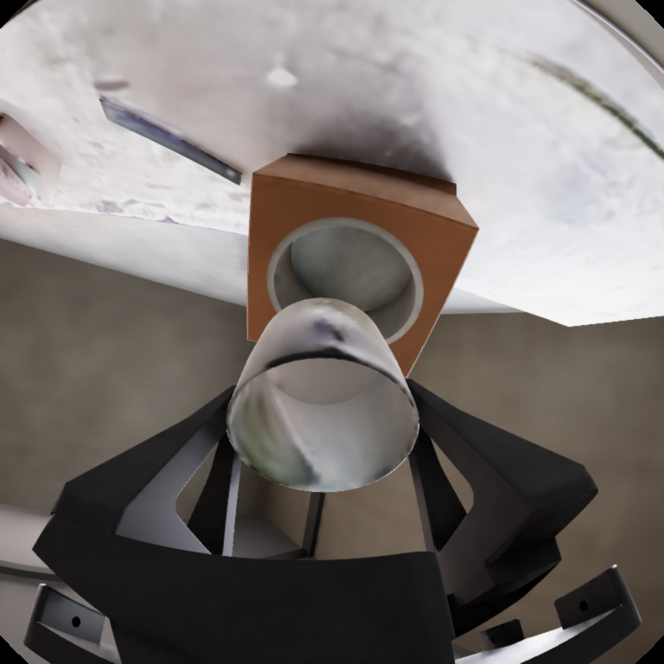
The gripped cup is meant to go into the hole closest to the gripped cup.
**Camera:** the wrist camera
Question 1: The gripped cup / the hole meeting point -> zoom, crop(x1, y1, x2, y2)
crop(150, 110, 550, 510)
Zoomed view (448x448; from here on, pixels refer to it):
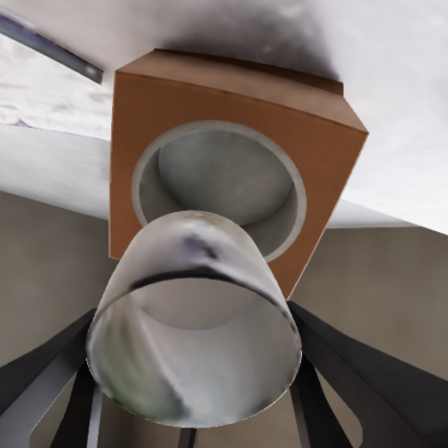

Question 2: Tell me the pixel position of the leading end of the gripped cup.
[193, 275]

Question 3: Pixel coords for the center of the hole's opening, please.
[217, 205]

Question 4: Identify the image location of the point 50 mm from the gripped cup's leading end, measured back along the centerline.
[194, 362]

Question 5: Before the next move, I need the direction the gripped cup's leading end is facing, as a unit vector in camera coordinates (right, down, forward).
[-0.03, -0.45, 0.89]

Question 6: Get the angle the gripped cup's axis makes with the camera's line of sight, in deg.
31°

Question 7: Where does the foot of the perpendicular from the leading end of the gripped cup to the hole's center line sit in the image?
[210, 235]

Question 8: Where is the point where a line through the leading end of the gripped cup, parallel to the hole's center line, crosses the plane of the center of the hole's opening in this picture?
[201, 244]

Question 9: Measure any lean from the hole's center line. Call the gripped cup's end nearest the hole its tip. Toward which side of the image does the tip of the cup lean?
Left

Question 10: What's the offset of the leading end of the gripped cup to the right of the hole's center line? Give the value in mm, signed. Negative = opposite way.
-2.9

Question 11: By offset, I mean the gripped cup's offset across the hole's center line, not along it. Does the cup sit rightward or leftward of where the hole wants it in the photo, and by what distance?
Leftward, 2.9 mm

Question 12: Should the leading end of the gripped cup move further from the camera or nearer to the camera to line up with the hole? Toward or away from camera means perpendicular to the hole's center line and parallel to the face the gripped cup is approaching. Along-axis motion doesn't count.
Nearer

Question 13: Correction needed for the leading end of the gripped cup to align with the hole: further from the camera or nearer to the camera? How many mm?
Nearer, 22.8 mm

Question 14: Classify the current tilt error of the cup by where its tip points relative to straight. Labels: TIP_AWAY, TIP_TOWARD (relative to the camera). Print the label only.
TIP_AWAY

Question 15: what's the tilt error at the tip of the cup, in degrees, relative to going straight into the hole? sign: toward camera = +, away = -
-16°
